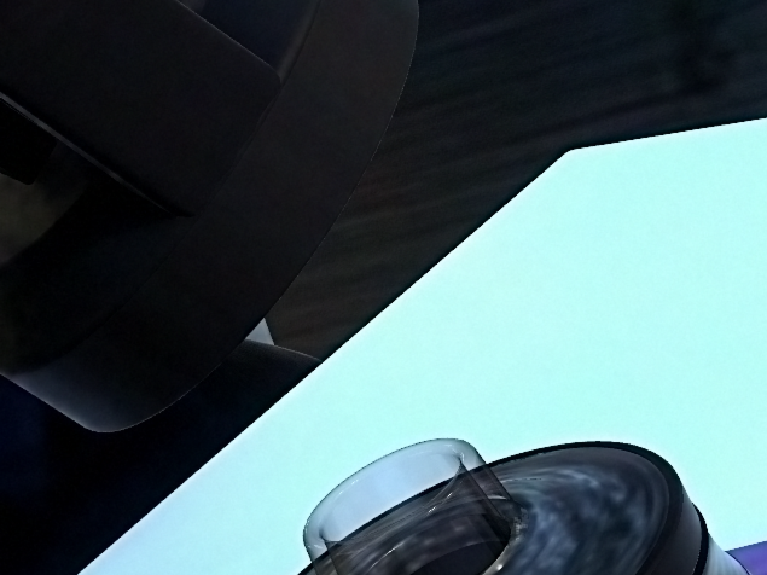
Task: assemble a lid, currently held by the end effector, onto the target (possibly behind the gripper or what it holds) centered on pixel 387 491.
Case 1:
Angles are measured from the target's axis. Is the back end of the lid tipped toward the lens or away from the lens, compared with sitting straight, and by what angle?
Toward the lens, 6°
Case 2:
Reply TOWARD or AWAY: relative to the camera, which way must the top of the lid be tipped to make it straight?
AWAY
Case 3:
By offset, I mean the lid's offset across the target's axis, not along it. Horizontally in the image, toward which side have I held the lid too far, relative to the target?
The right.
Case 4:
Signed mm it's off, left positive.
-2.2 mm
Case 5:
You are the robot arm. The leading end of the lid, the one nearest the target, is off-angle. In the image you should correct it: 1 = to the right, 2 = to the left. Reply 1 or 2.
2
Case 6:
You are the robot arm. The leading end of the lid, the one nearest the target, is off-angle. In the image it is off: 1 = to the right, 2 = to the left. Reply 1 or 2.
1
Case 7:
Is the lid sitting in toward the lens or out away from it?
out
